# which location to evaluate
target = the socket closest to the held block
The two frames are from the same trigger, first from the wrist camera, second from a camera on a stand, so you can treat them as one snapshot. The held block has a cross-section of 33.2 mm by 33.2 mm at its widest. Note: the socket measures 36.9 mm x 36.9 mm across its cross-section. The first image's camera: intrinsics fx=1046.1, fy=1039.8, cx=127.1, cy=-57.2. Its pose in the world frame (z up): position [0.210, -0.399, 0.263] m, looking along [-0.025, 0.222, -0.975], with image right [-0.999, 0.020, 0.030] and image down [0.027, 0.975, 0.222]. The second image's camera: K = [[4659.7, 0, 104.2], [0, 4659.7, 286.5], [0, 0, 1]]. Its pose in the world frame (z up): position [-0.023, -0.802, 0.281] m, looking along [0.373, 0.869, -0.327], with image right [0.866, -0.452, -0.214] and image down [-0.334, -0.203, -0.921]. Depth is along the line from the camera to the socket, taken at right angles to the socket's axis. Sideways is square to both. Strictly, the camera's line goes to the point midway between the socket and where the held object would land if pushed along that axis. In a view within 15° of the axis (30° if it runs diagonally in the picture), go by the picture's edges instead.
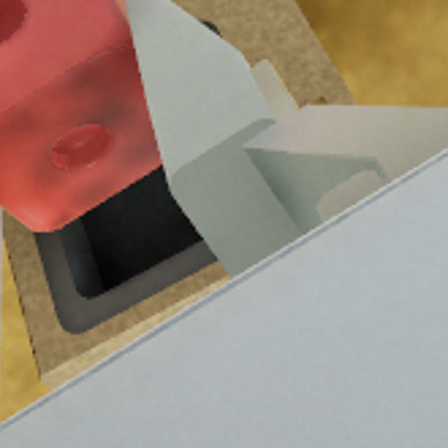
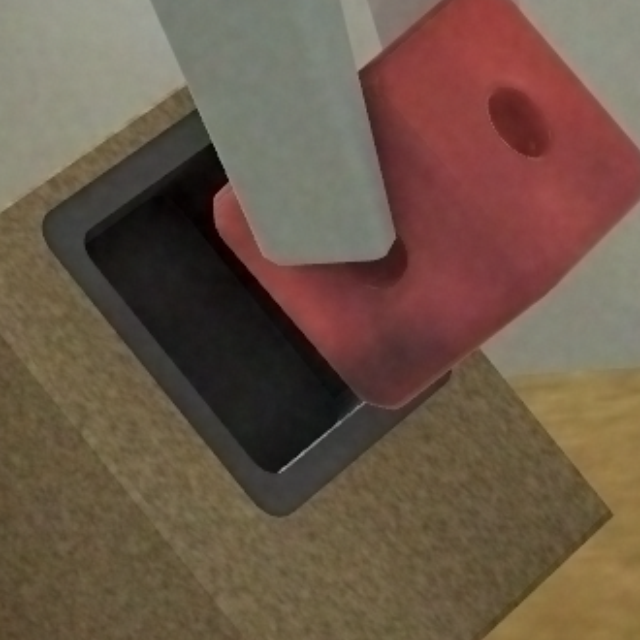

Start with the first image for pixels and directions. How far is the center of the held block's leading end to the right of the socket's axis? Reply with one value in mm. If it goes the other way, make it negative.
-0.4

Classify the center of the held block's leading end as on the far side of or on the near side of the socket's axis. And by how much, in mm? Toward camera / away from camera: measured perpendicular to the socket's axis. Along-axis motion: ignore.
Far side, 4.3 mm

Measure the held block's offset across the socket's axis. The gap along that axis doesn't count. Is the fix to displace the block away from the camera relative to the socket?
No

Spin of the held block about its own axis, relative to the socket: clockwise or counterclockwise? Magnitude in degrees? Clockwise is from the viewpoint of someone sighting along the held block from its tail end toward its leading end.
Counterclockwise, 3 degrees

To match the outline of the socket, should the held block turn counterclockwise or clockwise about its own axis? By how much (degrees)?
Clockwise, 3 degrees
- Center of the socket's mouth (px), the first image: (142, 165)
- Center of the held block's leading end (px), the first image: (96, 117)
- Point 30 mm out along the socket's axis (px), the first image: (67, 83)
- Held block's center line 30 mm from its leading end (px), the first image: (7, 27)
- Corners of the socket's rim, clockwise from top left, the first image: (28, 134), (196, 41), (275, 200), (80, 305)
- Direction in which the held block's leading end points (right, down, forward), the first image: [0.42, 0.57, 0.70]
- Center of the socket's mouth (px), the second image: (252, 299)
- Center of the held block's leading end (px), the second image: (345, 264)
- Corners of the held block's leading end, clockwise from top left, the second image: (193, 217), (319, 109), (491, 310), (373, 427)
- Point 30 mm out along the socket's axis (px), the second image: (401, 174)
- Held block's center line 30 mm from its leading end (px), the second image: (504, 135)
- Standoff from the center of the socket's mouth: 13.4 mm
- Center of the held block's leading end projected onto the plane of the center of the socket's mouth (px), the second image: (279, 319)
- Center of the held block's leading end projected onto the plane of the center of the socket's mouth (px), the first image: (127, 152)

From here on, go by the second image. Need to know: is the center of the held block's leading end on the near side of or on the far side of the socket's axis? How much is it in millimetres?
Far side, 1.6 mm

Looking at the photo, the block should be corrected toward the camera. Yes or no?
Yes
